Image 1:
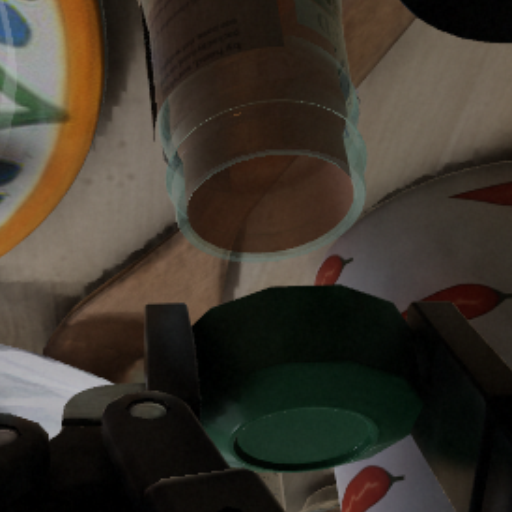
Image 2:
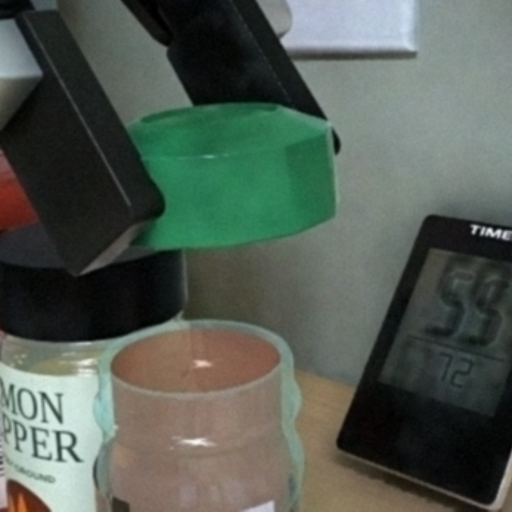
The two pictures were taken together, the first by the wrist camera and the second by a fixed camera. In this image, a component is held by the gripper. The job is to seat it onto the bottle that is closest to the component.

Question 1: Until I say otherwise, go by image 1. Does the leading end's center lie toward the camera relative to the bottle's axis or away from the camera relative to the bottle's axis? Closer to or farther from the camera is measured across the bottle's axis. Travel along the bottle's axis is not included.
away
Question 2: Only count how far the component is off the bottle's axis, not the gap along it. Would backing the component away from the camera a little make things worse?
Yes
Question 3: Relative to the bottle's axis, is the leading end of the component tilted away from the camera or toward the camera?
away
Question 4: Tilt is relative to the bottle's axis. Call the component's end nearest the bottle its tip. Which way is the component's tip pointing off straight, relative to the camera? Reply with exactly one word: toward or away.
away
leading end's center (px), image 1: [291, 351]
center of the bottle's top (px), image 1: [270, 210]
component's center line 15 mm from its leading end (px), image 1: [301, 428]
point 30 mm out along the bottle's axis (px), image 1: [290, 353]
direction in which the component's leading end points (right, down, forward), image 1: [-0.01, -0.83, 0.55]
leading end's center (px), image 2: [218, 215]
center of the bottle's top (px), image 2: [195, 354]
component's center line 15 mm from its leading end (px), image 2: [210, 128]
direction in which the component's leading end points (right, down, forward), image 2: [0.09, 0.97, 0.21]
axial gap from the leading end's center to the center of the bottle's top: 26.4 mm
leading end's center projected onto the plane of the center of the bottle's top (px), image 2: [224, 360]
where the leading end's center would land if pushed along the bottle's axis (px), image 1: [273, 229]
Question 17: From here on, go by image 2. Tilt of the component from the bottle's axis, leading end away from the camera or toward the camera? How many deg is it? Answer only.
toward, 1 degree
